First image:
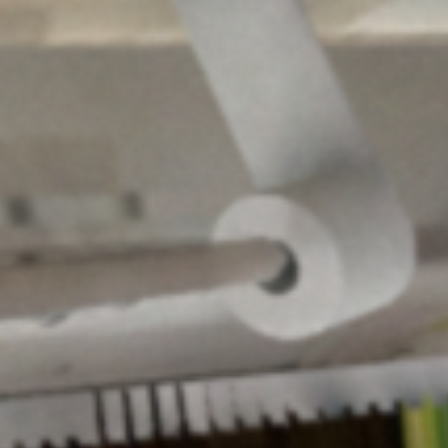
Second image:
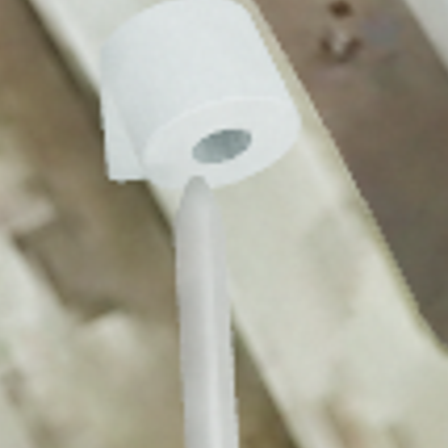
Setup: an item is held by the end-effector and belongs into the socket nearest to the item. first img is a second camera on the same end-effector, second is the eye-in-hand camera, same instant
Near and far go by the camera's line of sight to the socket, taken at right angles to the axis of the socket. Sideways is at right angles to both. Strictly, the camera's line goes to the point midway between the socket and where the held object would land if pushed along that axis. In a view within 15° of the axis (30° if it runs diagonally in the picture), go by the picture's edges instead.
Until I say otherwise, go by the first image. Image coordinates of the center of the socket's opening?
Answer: x=273, y=266
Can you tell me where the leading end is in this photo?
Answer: x=280, y=256
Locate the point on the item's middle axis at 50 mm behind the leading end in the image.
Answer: x=97, y=280
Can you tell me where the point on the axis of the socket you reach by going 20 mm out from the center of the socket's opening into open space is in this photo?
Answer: x=176, y=301
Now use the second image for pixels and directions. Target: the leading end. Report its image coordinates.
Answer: x=196, y=176
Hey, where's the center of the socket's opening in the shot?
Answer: x=221, y=146
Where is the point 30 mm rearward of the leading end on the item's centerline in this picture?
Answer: x=209, y=407
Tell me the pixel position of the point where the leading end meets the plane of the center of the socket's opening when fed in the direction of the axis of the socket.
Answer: x=187, y=155
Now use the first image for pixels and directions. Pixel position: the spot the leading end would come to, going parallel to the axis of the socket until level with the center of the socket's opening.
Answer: x=295, y=251
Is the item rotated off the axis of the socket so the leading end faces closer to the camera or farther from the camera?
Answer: Farther
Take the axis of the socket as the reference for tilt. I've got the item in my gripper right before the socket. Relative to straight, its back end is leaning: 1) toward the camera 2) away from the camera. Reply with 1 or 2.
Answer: 1
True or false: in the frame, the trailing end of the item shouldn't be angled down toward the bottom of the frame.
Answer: False
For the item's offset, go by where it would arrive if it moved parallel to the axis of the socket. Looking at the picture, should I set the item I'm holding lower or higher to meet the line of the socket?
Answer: lower
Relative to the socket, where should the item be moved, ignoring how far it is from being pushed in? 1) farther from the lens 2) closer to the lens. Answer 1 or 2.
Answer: 1
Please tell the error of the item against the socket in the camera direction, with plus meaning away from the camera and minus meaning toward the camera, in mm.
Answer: -3.9 mm
